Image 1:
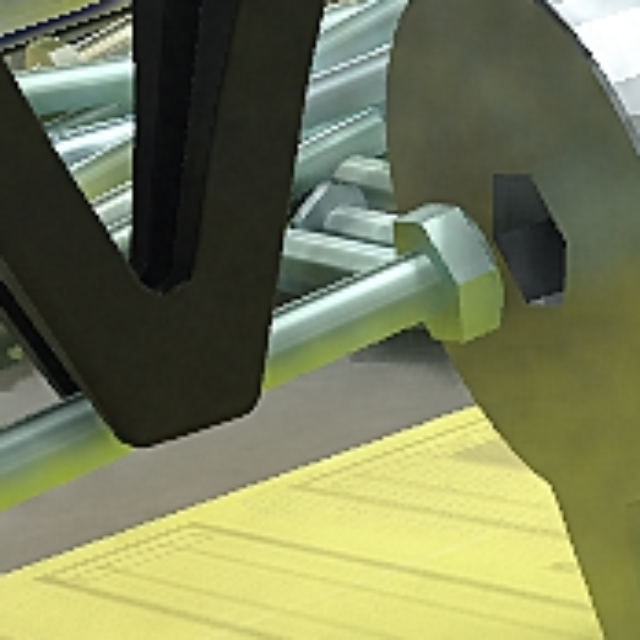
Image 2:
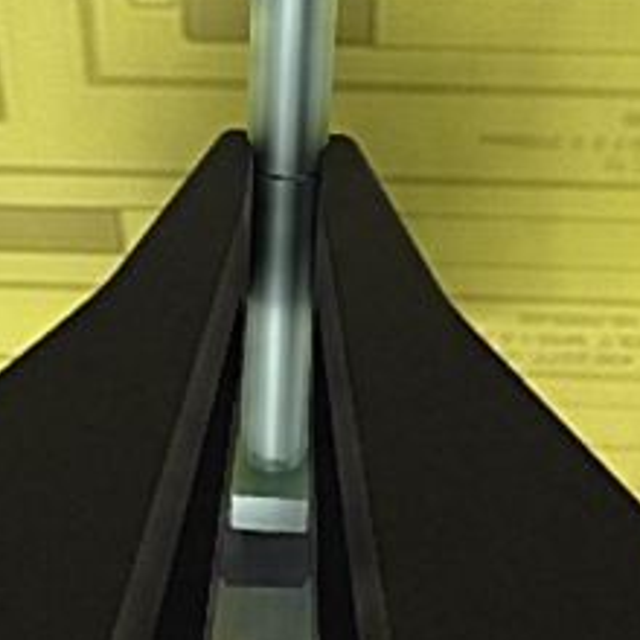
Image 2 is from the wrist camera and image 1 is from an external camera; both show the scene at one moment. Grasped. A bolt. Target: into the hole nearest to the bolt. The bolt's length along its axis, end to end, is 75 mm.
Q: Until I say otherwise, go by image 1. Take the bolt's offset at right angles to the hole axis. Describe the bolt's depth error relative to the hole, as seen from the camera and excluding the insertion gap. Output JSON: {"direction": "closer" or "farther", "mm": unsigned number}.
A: {"direction": "farther", "mm": 0.6}
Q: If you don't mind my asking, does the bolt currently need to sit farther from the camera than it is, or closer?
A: closer
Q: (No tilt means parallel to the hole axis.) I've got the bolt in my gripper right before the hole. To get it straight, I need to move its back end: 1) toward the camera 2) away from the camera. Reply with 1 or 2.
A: 1
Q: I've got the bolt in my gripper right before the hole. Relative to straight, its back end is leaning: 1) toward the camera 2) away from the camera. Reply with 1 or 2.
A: 2
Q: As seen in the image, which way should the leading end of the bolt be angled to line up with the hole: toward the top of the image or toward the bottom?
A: bottom
